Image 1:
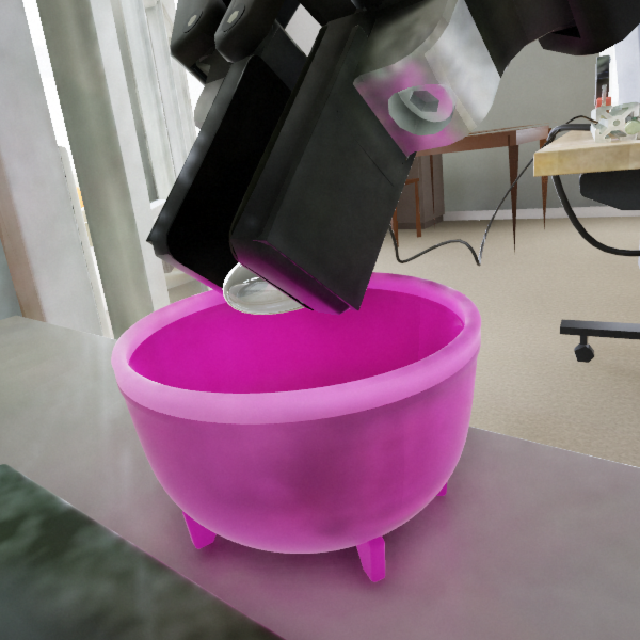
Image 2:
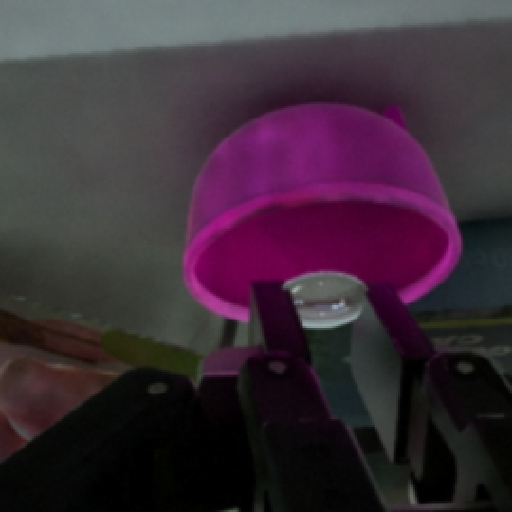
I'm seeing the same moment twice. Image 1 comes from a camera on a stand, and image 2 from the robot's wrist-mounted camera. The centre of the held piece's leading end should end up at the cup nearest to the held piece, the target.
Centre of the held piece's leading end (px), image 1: (285, 298)
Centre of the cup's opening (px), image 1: (291, 316)
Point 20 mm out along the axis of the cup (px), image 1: (276, 195)
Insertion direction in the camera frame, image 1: [0.13, 0.96, 0.26]
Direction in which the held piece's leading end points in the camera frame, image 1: [0.19, 0.94, 0.29]
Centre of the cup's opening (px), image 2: (321, 270)
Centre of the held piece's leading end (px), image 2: (320, 286)
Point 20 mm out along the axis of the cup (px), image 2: (331, 358)
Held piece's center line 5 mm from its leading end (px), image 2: (322, 307)
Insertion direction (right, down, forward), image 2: [-0.04, -0.87, 0.50]
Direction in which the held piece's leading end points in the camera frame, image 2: [-0.02, -0.90, 0.44]
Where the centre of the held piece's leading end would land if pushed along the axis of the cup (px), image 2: (318, 272)
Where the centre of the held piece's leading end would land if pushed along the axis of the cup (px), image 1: (287, 317)
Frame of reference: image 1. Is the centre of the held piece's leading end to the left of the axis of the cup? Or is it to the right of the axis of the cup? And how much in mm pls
Left, 0.7 mm
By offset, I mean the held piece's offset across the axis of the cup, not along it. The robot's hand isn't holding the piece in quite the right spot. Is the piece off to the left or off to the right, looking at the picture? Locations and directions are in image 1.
It's off to the left.
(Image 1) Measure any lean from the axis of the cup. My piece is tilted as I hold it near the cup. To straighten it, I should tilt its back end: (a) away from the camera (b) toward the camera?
a
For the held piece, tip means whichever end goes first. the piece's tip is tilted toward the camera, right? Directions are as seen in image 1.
no
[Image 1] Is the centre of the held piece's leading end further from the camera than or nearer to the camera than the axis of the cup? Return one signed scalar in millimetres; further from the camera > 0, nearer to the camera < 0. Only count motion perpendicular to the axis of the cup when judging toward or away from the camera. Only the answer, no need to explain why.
-0.1
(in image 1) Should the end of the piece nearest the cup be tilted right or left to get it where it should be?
left
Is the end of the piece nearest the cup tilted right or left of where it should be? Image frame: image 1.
right
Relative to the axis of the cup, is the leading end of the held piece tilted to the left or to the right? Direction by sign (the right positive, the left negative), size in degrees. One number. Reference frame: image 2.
1
